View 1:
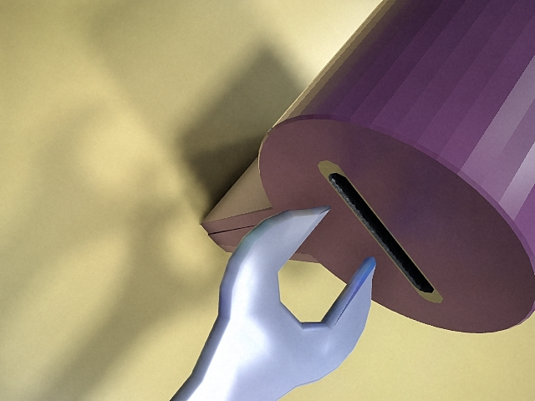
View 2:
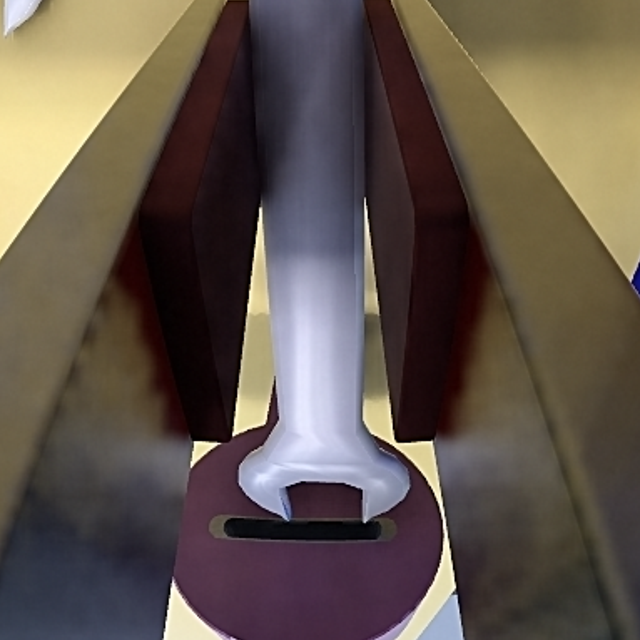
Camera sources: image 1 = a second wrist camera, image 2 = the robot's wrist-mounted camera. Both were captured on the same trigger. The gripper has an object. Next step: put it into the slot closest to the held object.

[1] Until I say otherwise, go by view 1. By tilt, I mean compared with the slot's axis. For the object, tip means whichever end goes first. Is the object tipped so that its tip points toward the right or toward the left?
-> Its tip points toward the right.
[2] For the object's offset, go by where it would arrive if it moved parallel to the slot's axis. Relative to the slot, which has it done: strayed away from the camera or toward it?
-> toward
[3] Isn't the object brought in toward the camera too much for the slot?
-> Yes
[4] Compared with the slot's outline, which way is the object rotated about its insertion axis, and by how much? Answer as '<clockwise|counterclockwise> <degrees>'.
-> clockwise 3
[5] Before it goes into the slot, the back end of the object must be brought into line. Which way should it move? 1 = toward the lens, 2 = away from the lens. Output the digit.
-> 1
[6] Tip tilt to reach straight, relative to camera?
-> 5° away from the camera.
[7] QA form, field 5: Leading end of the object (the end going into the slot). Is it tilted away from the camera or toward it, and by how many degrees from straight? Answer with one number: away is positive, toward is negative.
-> -5°
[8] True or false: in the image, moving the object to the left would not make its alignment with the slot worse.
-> False
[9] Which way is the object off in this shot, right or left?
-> It's off to the left.
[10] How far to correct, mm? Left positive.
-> -5.1 mm
